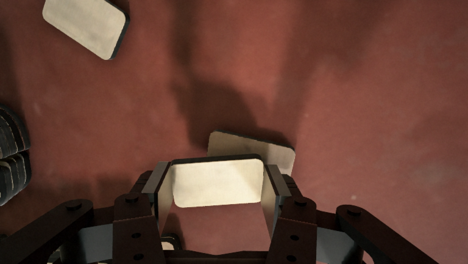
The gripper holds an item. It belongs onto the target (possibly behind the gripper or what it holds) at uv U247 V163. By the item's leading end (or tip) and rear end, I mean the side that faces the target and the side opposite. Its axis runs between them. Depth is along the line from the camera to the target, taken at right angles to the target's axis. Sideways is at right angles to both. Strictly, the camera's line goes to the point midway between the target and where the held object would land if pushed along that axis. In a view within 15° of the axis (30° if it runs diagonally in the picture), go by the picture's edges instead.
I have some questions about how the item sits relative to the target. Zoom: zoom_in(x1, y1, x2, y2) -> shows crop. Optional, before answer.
zoom_in(100, 24, 340, 264)
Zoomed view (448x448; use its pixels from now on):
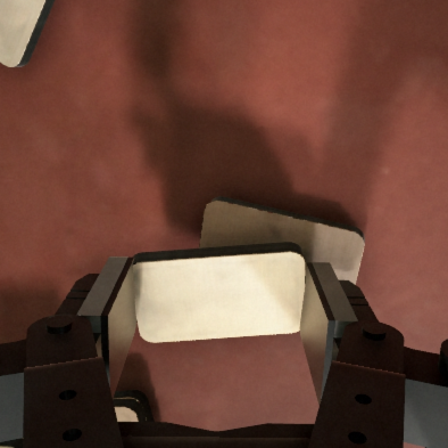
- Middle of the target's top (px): (275, 261)
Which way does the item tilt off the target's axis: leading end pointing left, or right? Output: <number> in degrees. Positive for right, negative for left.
-20
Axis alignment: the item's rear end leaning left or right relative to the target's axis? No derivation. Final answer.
Right
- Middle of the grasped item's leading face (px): (219, 288)
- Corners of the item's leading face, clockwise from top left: (127, 253), (302, 240), (304, 320), (144, 332)
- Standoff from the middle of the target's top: 11.5 mm
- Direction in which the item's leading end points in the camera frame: [-0.03, -0.50, 0.87]
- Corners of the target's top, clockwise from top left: (205, 196), (368, 233), (346, 325), (192, 285)
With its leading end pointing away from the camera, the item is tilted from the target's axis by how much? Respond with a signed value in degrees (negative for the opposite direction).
-6
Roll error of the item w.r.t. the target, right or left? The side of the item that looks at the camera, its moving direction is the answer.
Left
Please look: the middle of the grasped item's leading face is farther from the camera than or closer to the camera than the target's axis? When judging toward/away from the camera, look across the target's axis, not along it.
Farther
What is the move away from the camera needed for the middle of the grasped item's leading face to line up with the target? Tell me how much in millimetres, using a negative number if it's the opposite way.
-11.2
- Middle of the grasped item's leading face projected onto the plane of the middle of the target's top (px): (230, 272)
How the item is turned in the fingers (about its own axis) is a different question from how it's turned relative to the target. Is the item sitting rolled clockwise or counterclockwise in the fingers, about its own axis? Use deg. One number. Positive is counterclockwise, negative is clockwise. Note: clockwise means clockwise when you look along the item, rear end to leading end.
7
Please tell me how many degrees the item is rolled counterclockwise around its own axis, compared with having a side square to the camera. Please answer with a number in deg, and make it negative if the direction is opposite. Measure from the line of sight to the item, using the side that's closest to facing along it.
7
